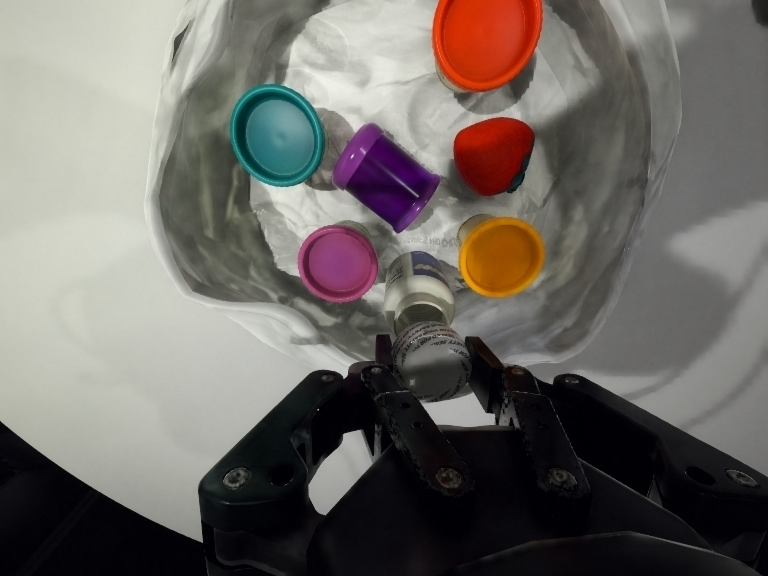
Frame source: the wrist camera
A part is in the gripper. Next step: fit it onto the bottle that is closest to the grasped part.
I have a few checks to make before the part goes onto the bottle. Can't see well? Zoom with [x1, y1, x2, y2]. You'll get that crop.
[360, 270, 490, 400]
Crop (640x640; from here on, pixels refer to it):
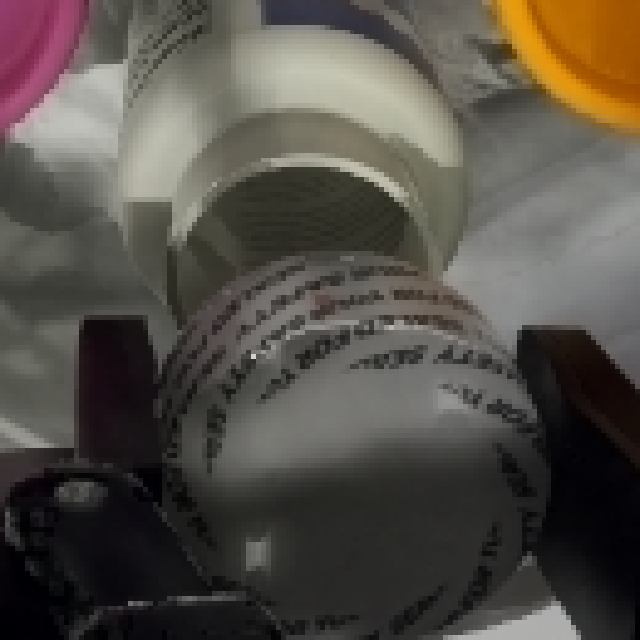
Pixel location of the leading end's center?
[327, 399]
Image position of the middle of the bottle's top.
[303, 281]
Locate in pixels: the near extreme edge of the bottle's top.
[285, 156]
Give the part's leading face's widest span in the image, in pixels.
340 px
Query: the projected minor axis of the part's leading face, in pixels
286 px
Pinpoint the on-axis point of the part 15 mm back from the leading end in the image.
[350, 482]
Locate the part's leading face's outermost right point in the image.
[496, 371]
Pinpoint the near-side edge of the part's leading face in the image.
[305, 250]
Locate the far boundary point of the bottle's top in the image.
[320, 398]
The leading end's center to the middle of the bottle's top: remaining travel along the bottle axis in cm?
1.74 cm
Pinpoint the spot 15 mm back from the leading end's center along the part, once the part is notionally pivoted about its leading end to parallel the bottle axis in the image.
[339, 484]
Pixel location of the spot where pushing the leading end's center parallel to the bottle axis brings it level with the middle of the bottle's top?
[314, 315]
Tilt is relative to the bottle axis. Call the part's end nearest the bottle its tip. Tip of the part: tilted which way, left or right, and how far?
4.1° to the left
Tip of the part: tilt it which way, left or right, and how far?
4.1° to the right
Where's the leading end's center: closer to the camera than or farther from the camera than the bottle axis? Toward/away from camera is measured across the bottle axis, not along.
Farther
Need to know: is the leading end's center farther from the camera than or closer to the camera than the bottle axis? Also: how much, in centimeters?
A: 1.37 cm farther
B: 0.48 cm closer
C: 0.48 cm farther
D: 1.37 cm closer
C
